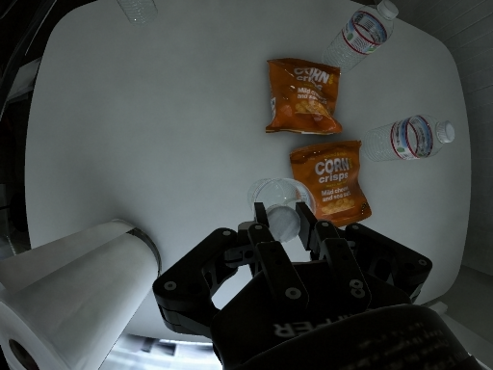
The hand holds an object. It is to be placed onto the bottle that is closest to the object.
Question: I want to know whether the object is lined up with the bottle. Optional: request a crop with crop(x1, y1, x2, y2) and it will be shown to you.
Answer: crop(200, 150, 320, 270)
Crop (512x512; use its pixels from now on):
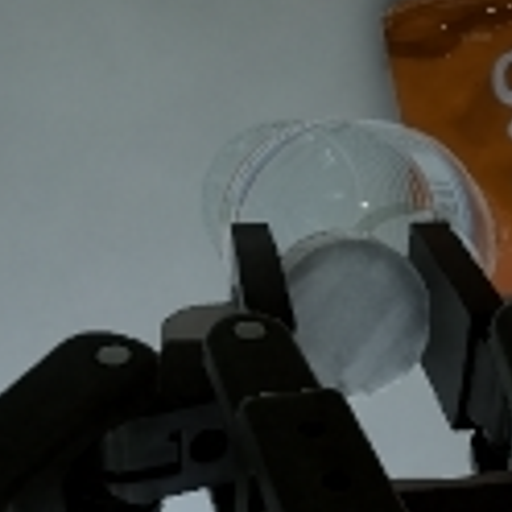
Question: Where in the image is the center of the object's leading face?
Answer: [338, 306]
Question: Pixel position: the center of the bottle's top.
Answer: [407, 272]
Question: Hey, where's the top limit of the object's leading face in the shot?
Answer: [339, 228]
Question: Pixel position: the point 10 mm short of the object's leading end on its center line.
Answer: [348, 316]
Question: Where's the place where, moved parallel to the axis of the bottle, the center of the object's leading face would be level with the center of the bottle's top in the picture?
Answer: [311, 282]
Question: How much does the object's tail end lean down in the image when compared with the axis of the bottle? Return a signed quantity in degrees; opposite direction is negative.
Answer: -1.1
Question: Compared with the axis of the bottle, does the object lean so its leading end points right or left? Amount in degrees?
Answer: Right, 2.5 degrees
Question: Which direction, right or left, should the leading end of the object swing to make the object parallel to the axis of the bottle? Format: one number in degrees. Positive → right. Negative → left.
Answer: -2.5
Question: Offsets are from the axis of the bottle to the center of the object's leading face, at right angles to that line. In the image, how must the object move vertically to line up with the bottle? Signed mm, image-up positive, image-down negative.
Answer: +1.5 mm
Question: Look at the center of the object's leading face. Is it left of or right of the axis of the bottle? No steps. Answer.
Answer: Left
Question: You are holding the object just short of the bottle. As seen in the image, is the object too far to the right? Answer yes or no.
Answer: No
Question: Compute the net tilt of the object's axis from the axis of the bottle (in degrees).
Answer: 2.7 degrees
